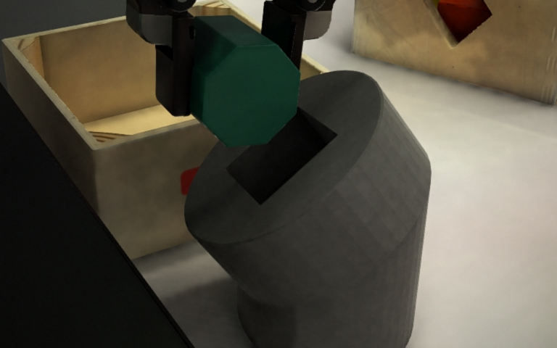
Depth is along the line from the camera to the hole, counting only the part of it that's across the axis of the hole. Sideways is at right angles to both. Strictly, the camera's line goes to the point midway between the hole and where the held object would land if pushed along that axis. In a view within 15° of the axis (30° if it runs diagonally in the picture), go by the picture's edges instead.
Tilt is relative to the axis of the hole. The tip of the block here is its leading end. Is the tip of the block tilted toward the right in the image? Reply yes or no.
yes

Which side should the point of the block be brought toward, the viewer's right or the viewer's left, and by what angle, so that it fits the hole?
The viewer's left, 2.9°

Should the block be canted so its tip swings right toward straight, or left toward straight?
Left

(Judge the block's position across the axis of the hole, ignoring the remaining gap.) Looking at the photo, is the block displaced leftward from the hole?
No

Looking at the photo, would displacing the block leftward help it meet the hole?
Yes

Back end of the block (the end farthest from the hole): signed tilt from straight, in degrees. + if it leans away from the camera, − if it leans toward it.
-6.6°

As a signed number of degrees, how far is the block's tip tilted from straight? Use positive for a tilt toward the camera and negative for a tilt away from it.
-6.6°

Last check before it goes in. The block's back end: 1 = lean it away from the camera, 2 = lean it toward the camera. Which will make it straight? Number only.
1
